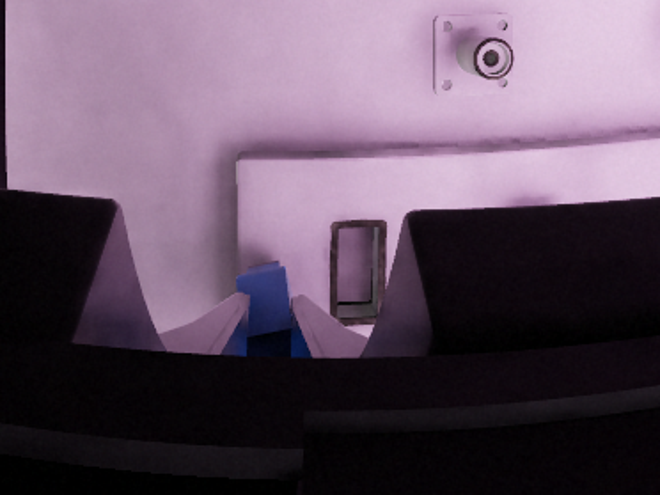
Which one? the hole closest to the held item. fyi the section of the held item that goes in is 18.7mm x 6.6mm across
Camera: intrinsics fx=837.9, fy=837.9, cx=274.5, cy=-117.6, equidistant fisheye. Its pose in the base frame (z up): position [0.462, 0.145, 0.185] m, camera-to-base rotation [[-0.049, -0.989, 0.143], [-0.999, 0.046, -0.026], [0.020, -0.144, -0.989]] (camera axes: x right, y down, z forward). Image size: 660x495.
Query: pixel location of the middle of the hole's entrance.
(358, 273)

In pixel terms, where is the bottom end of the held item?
(274, 304)

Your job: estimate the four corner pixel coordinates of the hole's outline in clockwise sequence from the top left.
(337, 227), (379, 226), (377, 317), (336, 319)

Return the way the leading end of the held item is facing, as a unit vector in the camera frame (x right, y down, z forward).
[0.00, 0.14, 0.99]

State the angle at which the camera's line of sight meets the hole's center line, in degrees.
19.7

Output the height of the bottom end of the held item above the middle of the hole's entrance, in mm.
4

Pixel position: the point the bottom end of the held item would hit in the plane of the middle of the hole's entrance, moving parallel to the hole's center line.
(273, 297)

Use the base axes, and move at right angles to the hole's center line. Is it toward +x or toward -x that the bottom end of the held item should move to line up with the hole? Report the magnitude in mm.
4 mm +x

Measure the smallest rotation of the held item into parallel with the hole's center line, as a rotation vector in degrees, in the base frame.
[1, 0, 0]

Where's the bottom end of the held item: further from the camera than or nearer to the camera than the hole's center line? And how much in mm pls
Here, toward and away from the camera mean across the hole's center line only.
2 mm further

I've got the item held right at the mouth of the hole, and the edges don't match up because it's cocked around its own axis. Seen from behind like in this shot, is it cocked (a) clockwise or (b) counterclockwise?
b

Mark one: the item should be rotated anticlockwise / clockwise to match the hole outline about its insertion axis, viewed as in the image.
clockwise

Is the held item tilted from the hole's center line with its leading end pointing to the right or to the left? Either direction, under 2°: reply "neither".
neither

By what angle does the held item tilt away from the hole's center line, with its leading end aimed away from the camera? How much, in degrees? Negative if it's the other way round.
-0.2

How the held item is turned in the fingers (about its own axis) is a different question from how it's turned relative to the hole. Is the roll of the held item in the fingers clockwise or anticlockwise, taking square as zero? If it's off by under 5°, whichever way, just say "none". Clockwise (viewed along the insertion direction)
Anticlockwise

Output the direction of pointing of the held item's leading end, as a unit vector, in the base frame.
[0.01, -0.02, -1.00]
